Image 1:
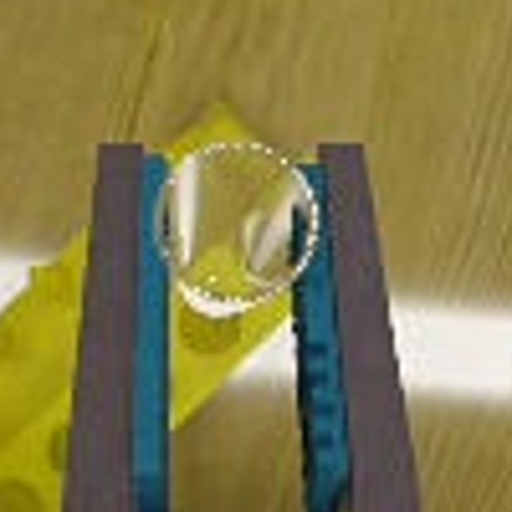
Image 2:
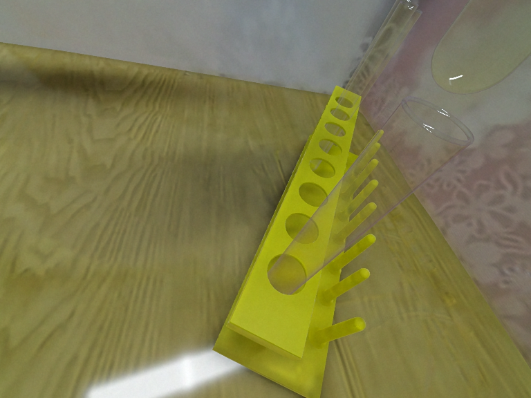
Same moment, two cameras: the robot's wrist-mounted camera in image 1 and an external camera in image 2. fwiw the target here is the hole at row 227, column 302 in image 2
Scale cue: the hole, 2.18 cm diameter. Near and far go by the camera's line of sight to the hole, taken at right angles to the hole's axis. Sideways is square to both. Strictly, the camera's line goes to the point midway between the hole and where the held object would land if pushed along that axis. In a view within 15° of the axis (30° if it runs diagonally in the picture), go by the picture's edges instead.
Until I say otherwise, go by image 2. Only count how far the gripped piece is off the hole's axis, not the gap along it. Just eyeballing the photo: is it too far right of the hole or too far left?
It's too far right.
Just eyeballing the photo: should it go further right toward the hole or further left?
It should go further left.
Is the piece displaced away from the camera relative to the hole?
No
